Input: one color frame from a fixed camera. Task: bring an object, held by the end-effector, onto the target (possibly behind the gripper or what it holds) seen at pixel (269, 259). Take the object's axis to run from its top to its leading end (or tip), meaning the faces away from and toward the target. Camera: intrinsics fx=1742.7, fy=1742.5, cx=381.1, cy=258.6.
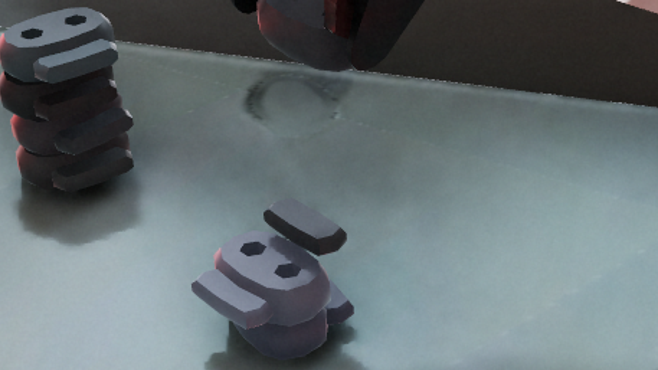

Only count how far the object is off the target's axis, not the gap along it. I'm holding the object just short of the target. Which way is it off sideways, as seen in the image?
Right.

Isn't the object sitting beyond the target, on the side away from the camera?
Yes

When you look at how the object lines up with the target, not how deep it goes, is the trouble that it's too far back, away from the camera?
Yes
